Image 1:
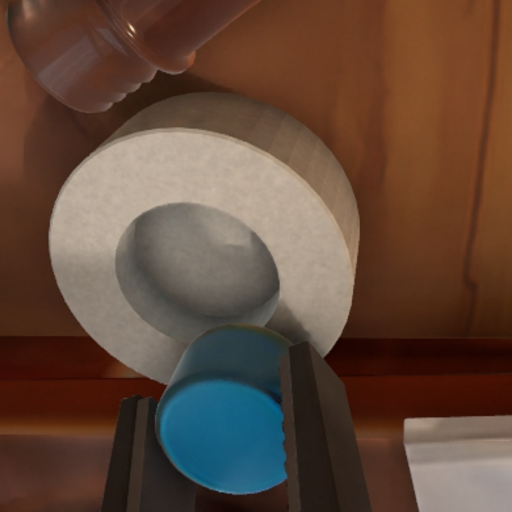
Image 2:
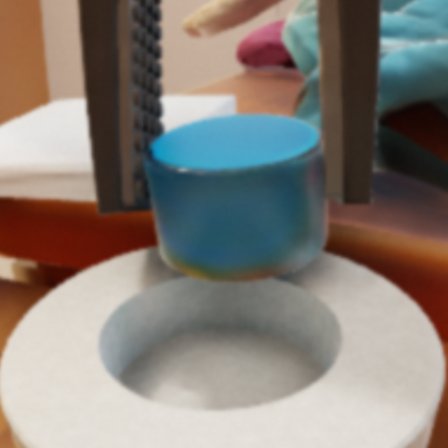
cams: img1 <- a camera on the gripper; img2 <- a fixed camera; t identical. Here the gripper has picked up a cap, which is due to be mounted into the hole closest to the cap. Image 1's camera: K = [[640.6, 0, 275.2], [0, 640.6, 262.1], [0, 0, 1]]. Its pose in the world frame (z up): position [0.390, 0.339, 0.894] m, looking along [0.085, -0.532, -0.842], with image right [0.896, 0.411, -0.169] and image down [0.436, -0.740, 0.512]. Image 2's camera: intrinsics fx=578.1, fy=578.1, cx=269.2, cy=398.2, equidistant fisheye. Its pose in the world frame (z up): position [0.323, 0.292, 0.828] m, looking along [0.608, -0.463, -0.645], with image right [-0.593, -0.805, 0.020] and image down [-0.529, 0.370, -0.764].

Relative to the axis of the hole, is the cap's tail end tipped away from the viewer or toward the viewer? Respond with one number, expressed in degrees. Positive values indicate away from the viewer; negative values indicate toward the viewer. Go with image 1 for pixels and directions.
-6

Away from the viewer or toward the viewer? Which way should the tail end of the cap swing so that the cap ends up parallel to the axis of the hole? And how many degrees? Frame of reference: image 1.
6° away

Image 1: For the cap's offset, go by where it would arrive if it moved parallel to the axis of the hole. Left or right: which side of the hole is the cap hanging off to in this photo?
right

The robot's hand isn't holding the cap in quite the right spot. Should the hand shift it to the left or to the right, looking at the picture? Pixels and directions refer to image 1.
It should shift it to the left.

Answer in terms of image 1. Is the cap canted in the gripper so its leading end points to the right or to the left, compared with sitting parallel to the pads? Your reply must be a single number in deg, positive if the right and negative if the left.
0

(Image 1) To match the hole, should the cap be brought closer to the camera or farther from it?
Closer

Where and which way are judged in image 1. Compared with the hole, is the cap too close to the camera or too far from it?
Too far

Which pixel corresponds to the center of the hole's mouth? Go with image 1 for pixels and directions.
x=196, y=279

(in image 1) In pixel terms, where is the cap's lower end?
x=246, y=381

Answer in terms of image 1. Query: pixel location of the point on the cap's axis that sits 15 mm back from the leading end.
x=232, y=421

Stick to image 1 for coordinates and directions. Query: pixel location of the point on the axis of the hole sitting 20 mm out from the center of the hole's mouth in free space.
x=168, y=333

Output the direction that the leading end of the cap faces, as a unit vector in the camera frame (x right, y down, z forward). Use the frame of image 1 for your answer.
[0.15, -0.42, 0.90]

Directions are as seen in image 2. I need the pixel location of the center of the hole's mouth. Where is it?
x=219, y=329

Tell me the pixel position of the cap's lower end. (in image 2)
x=243, y=238

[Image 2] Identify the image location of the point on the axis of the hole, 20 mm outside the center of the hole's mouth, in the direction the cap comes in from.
x=216, y=208

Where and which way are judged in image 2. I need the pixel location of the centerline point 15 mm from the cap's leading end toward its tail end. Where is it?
x=236, y=166

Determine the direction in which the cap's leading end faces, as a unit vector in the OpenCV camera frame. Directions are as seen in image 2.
[0.05, 0.70, 0.71]

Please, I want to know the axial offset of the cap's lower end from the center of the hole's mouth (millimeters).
2.9

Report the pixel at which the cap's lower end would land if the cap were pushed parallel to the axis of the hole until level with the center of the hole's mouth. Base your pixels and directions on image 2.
x=243, y=251

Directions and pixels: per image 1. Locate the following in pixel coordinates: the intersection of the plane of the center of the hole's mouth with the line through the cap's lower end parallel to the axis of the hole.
x=248, y=373
